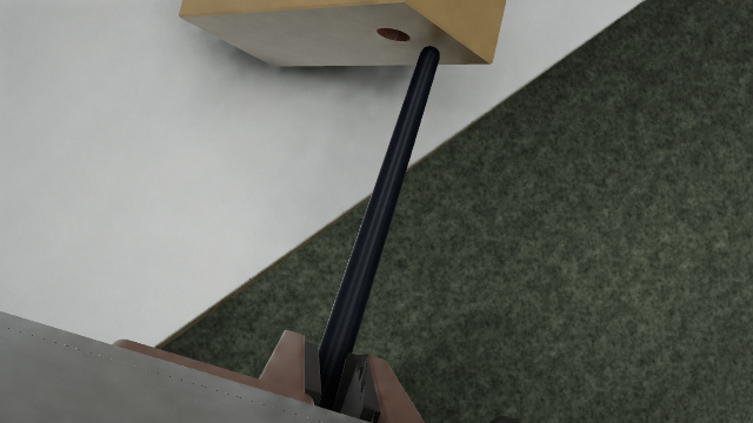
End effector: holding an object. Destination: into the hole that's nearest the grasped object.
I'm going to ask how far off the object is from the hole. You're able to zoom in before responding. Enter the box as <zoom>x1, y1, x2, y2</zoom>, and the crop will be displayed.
<zoom>330, 0, 520, 190</zoom>
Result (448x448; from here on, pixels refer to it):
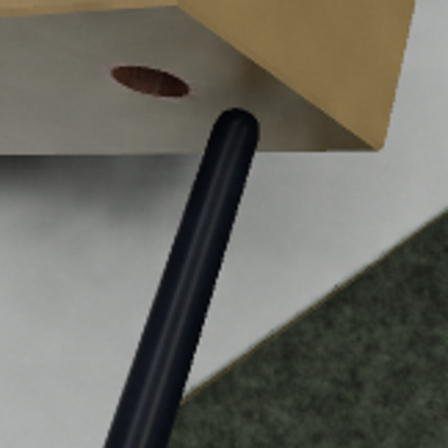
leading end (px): [242, 110]
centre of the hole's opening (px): [150, 81]
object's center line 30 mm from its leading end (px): [142, 424]
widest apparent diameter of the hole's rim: 81 px
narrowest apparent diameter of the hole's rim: 26 px
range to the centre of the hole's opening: 18.7 cm
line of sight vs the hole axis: 72°
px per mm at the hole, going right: 11.0
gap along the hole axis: 1 mm
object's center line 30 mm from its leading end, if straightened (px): [169, 430]
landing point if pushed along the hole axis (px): [244, 102]

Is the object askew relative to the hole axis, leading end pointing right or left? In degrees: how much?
right, 5°

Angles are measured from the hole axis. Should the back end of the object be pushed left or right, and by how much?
Right, 5°

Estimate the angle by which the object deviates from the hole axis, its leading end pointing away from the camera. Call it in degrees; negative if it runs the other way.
-2

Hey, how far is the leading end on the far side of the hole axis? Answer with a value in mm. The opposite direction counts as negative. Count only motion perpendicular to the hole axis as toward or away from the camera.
0

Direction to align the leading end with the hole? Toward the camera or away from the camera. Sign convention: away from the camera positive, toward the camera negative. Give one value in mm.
0
